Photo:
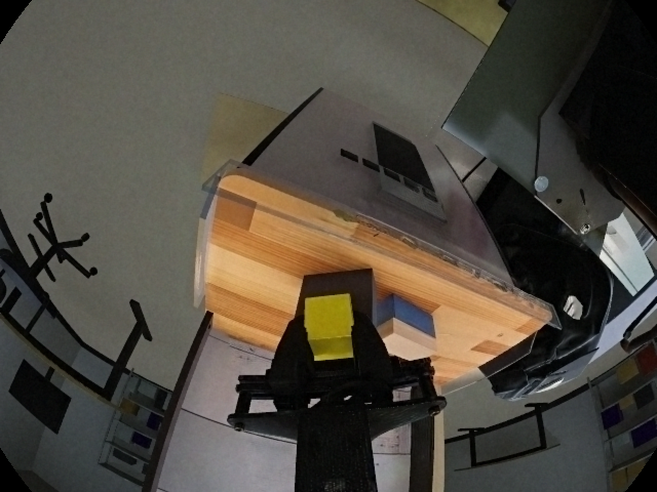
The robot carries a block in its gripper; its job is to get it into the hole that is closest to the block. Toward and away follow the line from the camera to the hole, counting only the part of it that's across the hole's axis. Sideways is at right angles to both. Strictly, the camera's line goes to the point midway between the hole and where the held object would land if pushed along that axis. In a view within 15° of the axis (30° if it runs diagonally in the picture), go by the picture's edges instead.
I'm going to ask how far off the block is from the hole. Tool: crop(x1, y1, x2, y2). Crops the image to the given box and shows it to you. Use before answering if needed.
crop(280, 300, 400, 420)
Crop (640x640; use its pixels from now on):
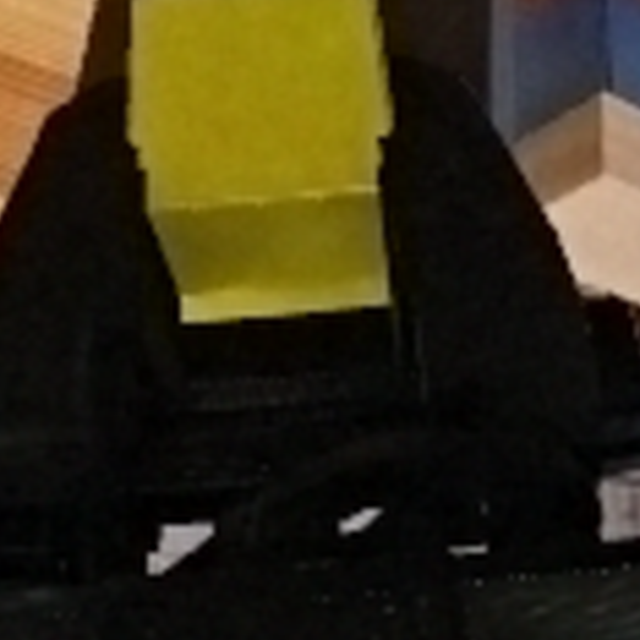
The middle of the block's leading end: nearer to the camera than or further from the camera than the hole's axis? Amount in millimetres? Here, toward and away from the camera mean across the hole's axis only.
further, 1 mm
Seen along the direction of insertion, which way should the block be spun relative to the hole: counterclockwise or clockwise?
It should be spun clockwise.
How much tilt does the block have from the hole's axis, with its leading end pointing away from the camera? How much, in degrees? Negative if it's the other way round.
5
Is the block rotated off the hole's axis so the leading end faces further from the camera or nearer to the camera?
further
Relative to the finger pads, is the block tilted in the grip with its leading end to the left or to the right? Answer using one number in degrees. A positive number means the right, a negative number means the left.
0
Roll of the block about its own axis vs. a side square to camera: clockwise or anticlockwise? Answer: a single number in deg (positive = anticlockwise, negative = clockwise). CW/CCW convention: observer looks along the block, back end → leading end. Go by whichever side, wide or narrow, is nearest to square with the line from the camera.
-8
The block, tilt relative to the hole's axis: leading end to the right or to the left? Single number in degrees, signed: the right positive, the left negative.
-7
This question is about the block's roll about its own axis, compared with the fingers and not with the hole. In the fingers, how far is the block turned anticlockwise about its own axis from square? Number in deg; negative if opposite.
-1
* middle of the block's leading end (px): (285, 208)
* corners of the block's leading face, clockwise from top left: (172, 118), (387, 97), (411, 303), (174, 325)
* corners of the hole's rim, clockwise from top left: (147, 170), (355, 161), (337, 375), (110, 373)
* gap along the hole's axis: 6 mm
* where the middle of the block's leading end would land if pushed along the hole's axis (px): (297, 230)
